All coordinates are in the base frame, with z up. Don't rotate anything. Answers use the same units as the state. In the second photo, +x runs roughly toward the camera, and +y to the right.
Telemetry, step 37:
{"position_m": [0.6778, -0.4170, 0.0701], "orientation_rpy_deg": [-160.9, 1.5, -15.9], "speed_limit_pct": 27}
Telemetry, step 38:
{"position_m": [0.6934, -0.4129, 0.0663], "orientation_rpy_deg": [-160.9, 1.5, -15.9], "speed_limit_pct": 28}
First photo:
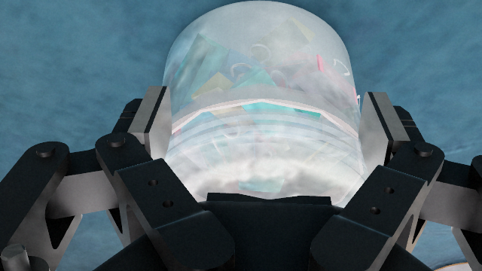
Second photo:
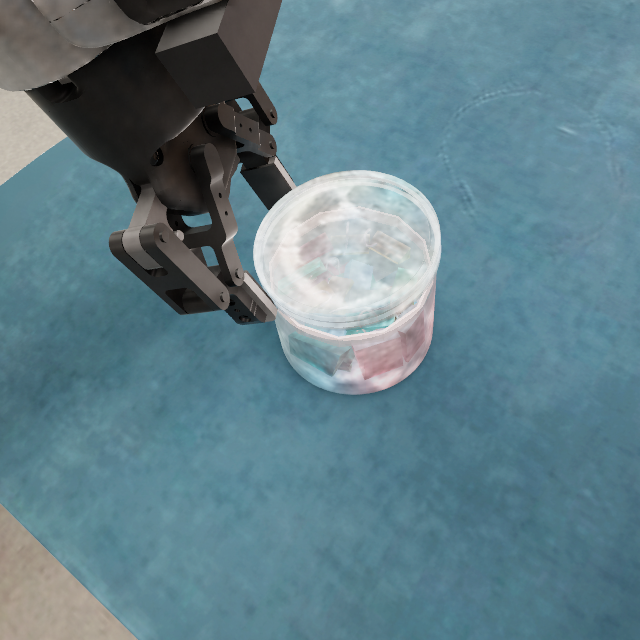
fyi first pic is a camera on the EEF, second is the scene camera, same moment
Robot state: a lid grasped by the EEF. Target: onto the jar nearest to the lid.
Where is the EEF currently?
[0.6934, -0.4129, 0.0663]
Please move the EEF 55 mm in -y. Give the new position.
[0.6934, -0.4679, 0.0663]
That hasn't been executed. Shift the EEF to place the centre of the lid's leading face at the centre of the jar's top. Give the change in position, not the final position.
[0.0015, 0.0000, -0.0125]
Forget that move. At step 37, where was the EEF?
[0.6778, -0.4170, 0.0701]
